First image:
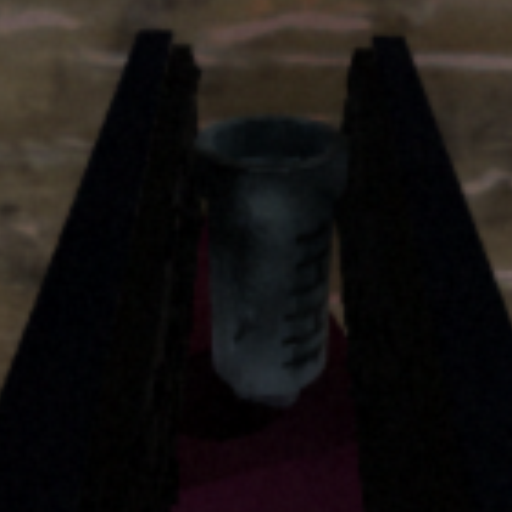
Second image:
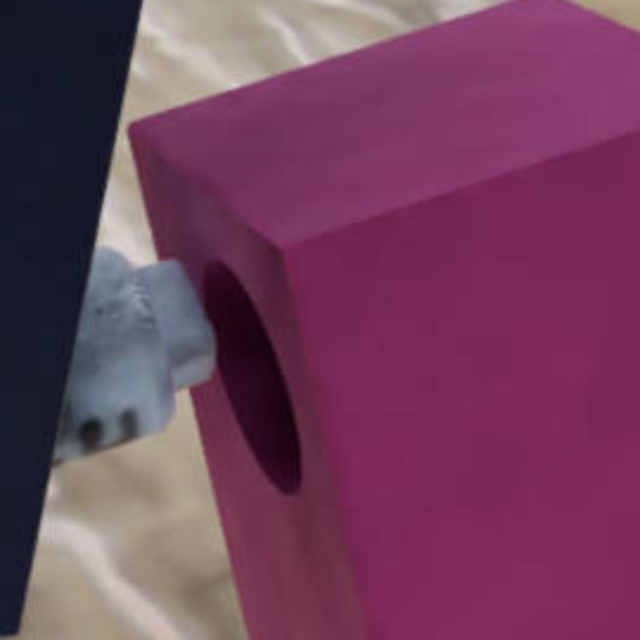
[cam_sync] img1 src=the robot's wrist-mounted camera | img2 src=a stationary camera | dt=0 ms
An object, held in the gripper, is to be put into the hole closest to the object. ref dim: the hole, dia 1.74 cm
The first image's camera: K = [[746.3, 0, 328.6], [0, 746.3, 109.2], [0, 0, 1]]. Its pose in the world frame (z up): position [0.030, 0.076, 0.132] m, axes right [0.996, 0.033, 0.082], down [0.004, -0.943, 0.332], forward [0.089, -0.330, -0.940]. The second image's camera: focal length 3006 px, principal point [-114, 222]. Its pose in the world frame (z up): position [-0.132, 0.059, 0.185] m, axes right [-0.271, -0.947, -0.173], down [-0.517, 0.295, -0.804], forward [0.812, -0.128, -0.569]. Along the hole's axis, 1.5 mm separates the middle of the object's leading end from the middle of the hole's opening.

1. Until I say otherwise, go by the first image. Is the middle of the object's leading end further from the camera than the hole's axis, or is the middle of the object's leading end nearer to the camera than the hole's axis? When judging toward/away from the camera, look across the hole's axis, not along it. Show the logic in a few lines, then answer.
The first image: leading end at [269, 388], hole at [224, 389]
The second image: leading end at [197, 316], hole at [250, 376]
Let g be the gap along the axis, d the offset away from the first image's camera, and s the offset to the right in the first image
s ≈ 5.6 mm
In the first image it looks -0.4 mm out along the axis: 0.77 g + 0.64 d - 0.02 s = -0.4
In the second image it looks -5.2 mm across the axis (down is positive): 0.79 d - 0.62 s = -5.2
Solving: g = 1.4 mm, d = -2.2 mm
Answer: nearer
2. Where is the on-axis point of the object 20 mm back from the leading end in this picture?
[270, 246]
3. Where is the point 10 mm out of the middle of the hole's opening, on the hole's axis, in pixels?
[222, 322]
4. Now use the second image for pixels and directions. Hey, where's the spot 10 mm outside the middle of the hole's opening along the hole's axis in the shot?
[116, 421]
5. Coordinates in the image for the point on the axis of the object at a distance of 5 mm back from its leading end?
[131, 338]
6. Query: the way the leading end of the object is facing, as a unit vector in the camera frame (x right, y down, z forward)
[0.95, -0.30, 0.13]
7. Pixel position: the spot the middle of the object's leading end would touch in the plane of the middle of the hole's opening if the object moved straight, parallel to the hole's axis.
[217, 310]
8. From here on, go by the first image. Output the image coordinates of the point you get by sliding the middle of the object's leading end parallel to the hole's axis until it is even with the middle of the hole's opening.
[269, 398]
